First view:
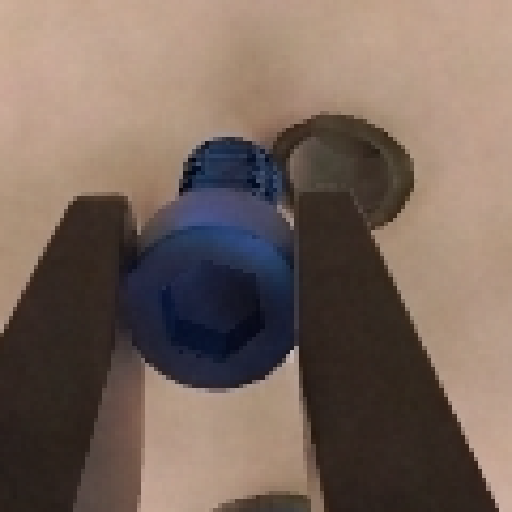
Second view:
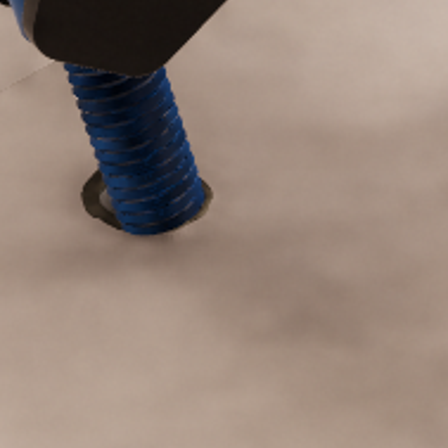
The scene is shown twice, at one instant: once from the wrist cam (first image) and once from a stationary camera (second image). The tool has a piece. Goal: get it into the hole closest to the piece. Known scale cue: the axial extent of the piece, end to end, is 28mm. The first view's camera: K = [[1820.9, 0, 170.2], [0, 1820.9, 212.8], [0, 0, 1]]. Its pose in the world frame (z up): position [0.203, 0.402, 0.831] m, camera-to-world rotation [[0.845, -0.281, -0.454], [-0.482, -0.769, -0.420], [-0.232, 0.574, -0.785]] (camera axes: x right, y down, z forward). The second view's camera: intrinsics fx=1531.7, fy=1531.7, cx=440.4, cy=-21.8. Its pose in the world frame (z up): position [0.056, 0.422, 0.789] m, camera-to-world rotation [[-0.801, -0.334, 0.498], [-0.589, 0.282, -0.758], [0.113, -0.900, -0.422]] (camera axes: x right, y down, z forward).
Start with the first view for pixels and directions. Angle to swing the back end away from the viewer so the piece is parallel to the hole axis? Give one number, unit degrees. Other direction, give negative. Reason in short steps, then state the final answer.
If it were straight, the piece would be seen about 37° from end-on
It's seen about 19° from end-on
Its back end leans 37 - 19 = 18° toward the viewer, so its leading end points away from the viewer
=> +18

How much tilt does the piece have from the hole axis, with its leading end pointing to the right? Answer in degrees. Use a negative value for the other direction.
-5
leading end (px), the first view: (231, 180)
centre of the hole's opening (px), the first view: (339, 176)
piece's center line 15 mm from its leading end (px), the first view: (223, 243)
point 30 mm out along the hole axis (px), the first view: (273, 408)
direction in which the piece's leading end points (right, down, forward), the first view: [0.07, -0.33, 0.94]
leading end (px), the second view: (162, 209)
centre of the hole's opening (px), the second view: (147, 194)
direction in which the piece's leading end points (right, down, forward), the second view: [0.21, 0.89, 0.40]
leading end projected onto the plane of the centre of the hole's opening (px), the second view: (160, 246)
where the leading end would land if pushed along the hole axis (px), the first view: (241, 154)

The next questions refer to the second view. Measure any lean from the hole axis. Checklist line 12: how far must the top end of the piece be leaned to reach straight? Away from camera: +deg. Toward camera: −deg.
-4°

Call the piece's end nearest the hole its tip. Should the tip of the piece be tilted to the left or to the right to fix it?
The tip should be tilted to the left.

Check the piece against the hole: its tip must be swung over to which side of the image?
Left
